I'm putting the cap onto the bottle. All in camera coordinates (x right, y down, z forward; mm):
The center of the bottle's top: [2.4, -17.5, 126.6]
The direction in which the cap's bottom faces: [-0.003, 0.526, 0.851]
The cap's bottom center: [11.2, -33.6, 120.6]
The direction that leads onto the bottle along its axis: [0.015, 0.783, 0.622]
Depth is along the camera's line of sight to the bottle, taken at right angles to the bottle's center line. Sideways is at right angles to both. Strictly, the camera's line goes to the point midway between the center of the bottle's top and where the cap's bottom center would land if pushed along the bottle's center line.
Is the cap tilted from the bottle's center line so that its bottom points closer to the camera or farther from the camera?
farther
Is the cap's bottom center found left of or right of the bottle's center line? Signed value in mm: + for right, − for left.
9
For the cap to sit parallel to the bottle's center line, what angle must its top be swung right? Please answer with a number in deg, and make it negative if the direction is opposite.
-2
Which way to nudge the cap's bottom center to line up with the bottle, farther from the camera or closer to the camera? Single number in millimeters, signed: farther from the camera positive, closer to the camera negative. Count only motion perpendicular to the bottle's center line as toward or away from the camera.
-6
